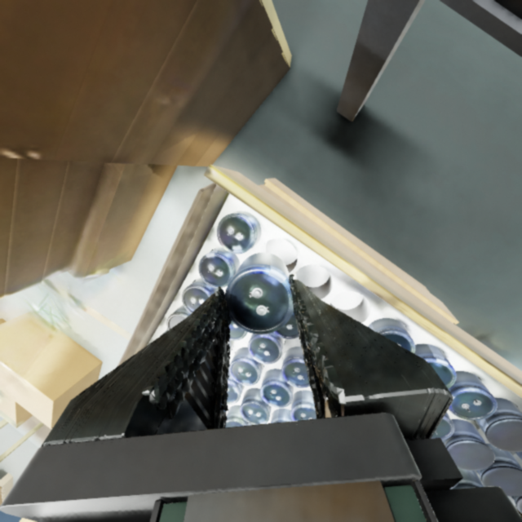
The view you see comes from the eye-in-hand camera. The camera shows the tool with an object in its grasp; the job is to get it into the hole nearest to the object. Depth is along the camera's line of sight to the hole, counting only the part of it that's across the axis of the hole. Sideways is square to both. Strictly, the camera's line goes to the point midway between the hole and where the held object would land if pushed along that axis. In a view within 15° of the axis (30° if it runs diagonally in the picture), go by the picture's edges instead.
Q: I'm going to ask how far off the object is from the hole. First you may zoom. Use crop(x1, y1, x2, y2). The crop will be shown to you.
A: crop(170, 220, 310, 360)
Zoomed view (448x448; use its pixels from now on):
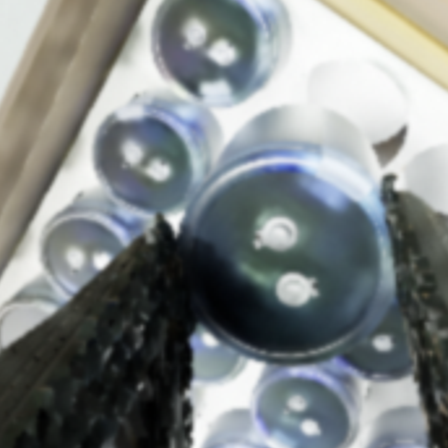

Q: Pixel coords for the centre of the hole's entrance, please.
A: (345, 120)

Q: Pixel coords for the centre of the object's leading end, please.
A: (299, 183)

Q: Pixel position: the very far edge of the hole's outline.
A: (317, 171)

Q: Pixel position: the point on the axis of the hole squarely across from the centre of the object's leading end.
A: (305, 196)

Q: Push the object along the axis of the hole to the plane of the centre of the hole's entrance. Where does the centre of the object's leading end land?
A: (341, 110)

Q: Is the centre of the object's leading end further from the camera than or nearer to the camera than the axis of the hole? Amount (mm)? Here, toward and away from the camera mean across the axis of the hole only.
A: Nearer, 2.2 mm

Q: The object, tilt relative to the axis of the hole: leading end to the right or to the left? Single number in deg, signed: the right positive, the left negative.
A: -6

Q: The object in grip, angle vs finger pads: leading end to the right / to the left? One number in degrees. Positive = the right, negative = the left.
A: 0

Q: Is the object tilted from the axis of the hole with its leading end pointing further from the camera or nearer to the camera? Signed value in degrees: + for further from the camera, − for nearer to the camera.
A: +11
